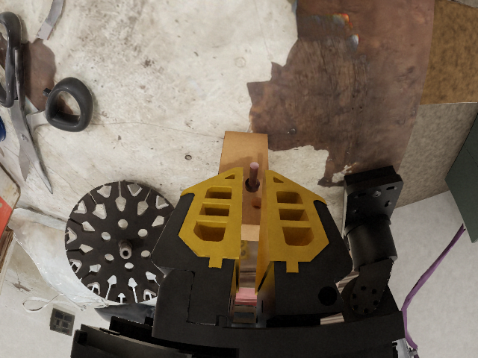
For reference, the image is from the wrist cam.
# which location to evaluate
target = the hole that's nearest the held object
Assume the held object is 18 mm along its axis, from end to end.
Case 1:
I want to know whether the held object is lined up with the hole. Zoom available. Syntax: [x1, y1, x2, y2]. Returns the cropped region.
[180, 140, 290, 250]
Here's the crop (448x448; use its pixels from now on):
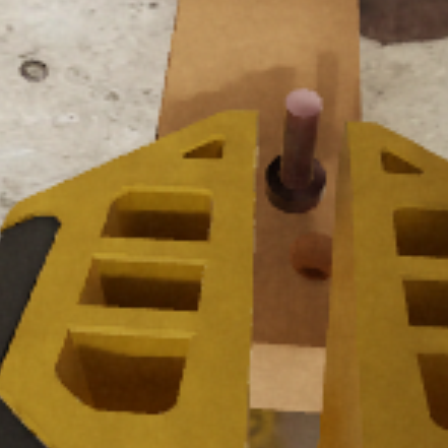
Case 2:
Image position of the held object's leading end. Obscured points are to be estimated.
[294, 188]
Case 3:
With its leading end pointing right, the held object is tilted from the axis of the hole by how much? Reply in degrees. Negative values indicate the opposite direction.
2
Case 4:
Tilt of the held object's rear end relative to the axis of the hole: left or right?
left
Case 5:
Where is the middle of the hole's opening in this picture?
[316, 256]
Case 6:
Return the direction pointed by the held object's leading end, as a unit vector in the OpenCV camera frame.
[0.00, 0.60, 0.80]
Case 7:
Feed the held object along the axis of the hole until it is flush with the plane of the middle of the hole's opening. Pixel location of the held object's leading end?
[279, 287]
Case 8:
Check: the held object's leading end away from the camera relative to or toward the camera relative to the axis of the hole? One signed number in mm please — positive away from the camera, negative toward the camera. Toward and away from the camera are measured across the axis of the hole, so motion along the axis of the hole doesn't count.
-7.2
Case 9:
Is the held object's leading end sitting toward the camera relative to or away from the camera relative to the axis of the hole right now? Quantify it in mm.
toward, 7.2 mm
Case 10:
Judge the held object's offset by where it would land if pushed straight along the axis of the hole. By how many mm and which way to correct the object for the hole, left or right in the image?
5.0 mm right
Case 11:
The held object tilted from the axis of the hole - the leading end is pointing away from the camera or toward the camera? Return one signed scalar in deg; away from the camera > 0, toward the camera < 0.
2
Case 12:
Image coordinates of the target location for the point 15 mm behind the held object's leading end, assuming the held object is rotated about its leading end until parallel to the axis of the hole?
[305, 117]
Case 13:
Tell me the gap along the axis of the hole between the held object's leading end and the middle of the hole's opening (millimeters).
26.7 mm
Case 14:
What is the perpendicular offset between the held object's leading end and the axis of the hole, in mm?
8.8 mm
